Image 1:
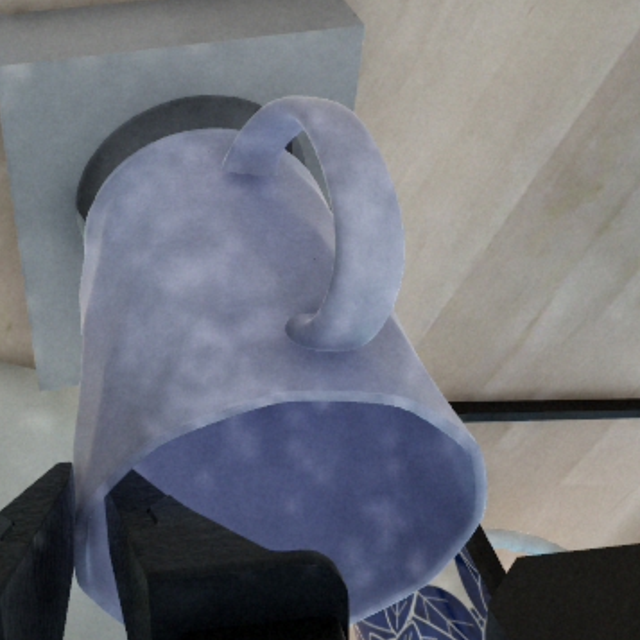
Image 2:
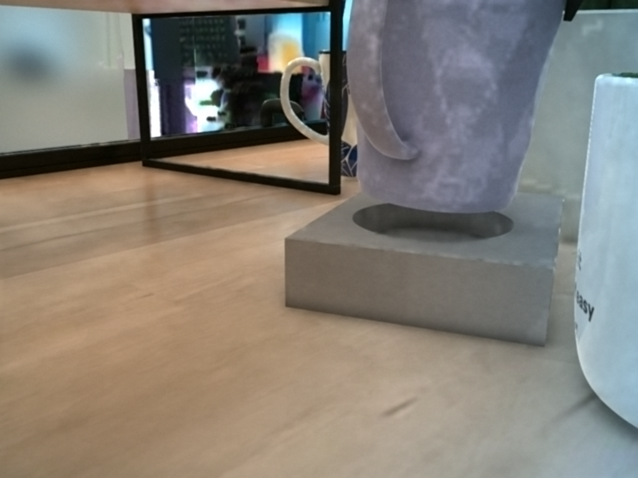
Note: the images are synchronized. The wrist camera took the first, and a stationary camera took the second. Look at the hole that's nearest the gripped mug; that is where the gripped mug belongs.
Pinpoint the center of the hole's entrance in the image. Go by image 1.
[193, 195]
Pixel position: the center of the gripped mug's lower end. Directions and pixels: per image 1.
[202, 224]
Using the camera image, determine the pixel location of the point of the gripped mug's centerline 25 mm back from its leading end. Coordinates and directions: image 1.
[217, 282]
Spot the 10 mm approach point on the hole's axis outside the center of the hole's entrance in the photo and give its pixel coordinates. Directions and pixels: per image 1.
[200, 216]
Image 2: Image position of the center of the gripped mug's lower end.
[433, 191]
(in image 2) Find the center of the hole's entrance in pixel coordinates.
[431, 219]
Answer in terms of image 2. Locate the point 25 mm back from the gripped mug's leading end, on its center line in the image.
[440, 135]
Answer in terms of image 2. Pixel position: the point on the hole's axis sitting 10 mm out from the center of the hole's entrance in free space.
[432, 197]
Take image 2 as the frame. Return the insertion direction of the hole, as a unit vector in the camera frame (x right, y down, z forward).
[0.00, 0.96, 0.28]
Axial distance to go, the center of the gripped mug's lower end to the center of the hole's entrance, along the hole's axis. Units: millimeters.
13 mm
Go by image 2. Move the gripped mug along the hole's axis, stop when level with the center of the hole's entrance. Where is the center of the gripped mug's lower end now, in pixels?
[432, 218]
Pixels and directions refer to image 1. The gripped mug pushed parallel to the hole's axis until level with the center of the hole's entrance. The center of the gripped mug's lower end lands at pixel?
[192, 198]
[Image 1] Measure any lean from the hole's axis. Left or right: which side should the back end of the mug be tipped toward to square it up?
Right
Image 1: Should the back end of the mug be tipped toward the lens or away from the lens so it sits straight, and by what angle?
Away from the lens, 2°
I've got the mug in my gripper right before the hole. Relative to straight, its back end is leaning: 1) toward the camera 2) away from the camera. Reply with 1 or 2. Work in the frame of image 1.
1
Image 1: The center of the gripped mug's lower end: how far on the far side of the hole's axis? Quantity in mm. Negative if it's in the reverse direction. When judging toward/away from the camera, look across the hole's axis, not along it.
1
